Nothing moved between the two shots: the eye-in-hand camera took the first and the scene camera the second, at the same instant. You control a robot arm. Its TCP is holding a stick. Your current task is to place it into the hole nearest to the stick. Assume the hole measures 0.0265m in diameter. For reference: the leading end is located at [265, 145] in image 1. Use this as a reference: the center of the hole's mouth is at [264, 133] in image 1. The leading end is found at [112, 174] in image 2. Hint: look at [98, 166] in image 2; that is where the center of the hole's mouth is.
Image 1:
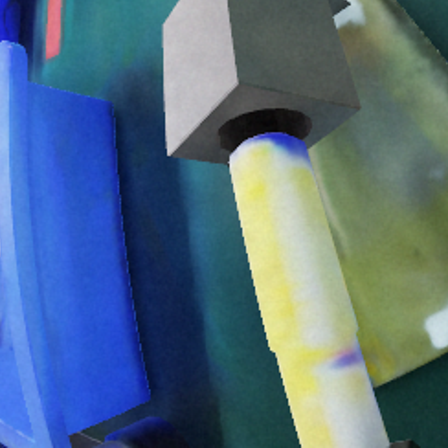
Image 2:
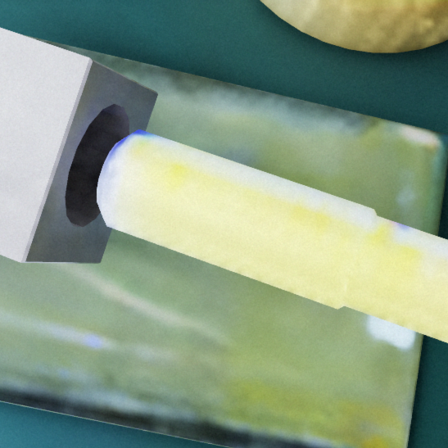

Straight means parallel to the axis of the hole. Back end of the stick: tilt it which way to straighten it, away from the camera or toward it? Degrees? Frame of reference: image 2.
Toward the camera, 2.8°

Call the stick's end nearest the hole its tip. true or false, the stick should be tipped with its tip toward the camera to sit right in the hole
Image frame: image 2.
false

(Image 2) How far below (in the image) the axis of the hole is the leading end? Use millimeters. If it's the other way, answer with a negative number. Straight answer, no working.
0
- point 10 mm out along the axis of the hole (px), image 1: [270, 166]
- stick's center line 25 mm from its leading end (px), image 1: [286, 232]
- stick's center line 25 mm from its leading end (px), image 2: [224, 213]
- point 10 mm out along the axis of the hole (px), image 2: [141, 182]
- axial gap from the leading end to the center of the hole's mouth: 3 mm
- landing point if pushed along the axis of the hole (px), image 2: [98, 168]
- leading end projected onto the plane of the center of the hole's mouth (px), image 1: [263, 134]

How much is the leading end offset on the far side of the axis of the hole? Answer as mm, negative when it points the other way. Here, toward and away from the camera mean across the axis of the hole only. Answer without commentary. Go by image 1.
0

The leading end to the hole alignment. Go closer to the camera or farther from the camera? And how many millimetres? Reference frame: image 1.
0 mm
